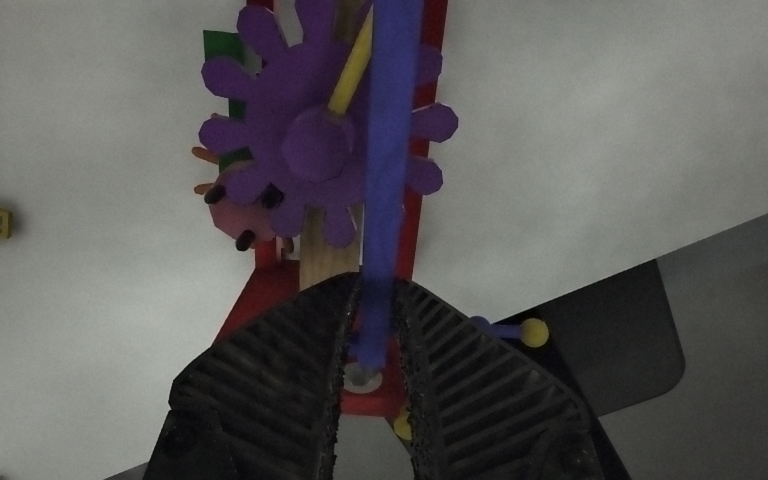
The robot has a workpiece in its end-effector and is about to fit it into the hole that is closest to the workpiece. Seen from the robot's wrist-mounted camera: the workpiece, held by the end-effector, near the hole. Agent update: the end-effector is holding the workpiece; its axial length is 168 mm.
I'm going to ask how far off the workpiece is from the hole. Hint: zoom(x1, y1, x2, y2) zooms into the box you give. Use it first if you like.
zoom(270, 260, 470, 460)
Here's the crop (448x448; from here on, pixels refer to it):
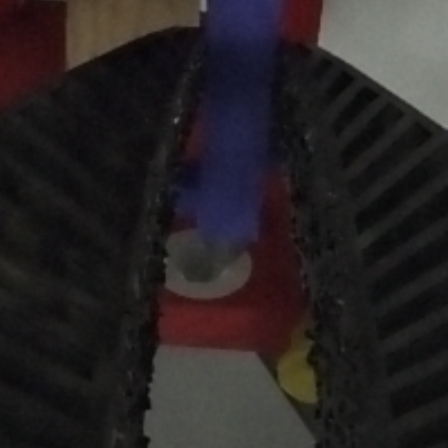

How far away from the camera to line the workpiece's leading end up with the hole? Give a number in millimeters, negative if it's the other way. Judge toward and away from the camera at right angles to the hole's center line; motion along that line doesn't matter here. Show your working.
Leading end at (225, 251), hole at (201, 263)
Gap along the axis ≈ 9.4 mm
Pushed straight in, it lands at (220, 303)
Its miss has a component of 38.0 px nearer to the camera
Scale that way ≈ 4.92 px/mm
Offset = 38.0 / 4.92 = 7.7 mm
So: 7.7

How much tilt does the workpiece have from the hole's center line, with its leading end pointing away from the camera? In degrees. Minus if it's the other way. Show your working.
If it were straight, the workpiece would be seen about 49° from end-on
It's seen about 35° from end-on
Its rear end leans 49 - 35 = 14° nearer to the camera, so its leading end points further from the camera
So: 14

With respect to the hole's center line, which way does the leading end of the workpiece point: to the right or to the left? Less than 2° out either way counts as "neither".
neither

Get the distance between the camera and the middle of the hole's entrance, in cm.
15.6 cm

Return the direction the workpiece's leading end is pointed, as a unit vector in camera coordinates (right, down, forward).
[-0.06, 0.78, 0.62]
